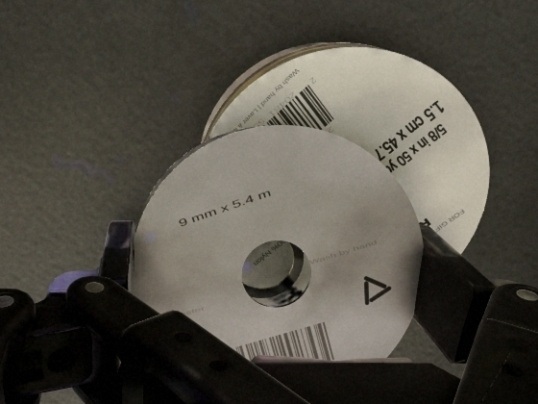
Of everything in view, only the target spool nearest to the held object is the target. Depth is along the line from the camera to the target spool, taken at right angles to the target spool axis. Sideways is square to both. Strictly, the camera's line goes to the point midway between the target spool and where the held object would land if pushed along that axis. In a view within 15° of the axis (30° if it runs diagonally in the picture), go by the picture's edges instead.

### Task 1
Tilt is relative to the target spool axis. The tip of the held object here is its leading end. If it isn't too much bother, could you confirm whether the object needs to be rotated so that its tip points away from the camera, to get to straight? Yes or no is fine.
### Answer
No

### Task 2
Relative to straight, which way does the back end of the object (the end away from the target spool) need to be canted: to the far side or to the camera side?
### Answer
Far side

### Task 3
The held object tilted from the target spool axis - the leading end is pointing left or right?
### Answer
Left

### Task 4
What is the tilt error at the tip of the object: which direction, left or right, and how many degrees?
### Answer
Left, 9°
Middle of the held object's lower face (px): [262, 258]
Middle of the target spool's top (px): [337, 197]
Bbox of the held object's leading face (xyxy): [132, 126, 392, 378]
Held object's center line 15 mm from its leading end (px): [272, 272]
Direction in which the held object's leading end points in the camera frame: [0.00, -0.19, 0.98]
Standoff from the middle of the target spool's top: 25.4 mm
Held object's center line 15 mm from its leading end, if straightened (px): [267, 279]
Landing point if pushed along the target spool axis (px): [255, 229]
